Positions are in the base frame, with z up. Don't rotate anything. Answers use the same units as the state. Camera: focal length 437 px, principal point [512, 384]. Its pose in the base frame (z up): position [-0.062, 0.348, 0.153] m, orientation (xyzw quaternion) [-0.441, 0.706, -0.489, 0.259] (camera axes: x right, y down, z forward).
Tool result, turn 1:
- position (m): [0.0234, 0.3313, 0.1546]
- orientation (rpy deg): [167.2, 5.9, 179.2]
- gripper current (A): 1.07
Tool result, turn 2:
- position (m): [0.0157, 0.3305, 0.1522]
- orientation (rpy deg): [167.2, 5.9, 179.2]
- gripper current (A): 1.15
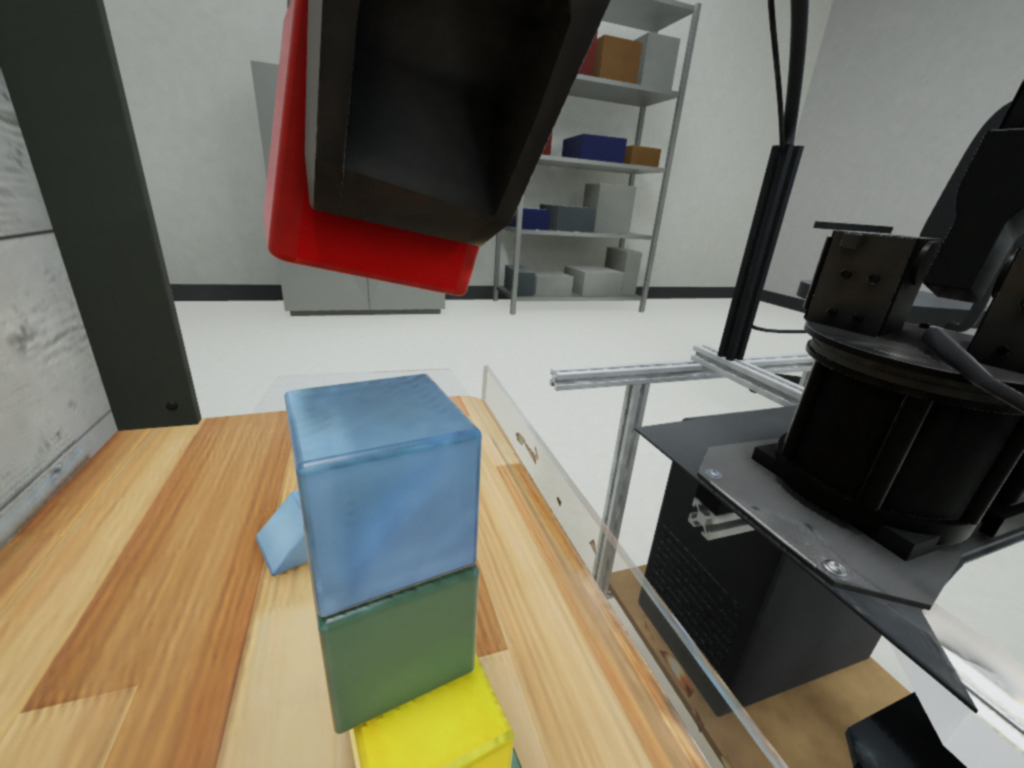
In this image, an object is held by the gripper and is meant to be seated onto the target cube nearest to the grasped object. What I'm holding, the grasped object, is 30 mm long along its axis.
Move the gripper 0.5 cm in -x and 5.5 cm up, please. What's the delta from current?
[-0.0050, 0.0000, 0.0550]
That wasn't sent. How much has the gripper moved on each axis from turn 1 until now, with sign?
[-0.0077, -0.0008, -0.0024]
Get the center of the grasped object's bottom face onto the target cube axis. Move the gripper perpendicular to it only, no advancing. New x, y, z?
[0.0091, 0.3309, 0.1522]
